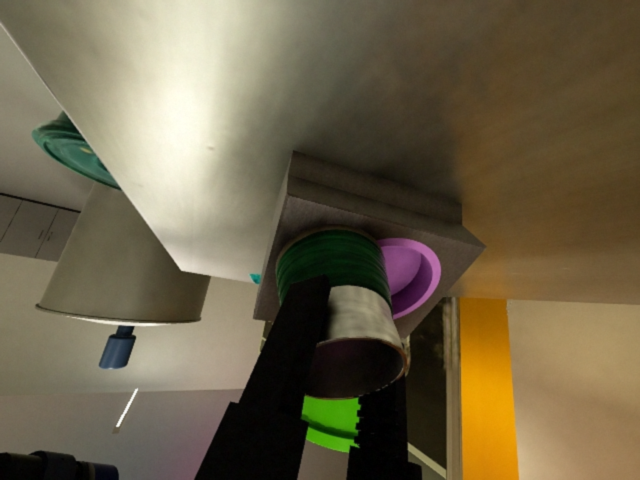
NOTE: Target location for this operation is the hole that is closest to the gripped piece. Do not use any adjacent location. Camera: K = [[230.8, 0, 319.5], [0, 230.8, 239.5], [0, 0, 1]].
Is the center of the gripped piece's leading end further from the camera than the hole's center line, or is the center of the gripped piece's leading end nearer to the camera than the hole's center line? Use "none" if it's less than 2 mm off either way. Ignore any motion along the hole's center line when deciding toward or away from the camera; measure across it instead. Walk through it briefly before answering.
Leading end at (330, 269), hole at (381, 286)
Gap along the axis ≈ 0.5 mm
Pushed straight in, it lands at (330, 268)
Its miss has a component of 31.4 px nearer to the camera
Scale that way ≈ 1.25 px/mm
Offset = 31.4 / 1.25 = 25.1 mm
So: nearer

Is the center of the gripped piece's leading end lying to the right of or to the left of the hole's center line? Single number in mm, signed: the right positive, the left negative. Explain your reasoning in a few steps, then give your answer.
Leading end at (330, 269), hole at (381, 286)
Gap along the axis ≈ 0.5 mm
Pushed straight in, it lands at (330, 268)
Its miss has a component of 43.7 px to the left
Scale that way ≈ 1.78 px/mm
Offset = 43.7 / 1.78 = 24.6 mm
So: -24.6

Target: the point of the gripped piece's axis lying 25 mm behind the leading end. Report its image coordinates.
(336, 307)

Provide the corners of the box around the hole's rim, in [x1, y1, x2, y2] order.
[331, 245, 432, 319]

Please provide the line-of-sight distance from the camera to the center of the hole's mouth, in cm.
14.3 cm

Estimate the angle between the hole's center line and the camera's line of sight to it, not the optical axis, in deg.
50

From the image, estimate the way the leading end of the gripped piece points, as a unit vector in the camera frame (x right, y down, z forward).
[-0.07, -0.57, 0.82]

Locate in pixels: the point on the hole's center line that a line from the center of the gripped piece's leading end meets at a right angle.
(381, 287)

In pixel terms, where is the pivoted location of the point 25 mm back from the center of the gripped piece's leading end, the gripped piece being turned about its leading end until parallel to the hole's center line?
(337, 307)
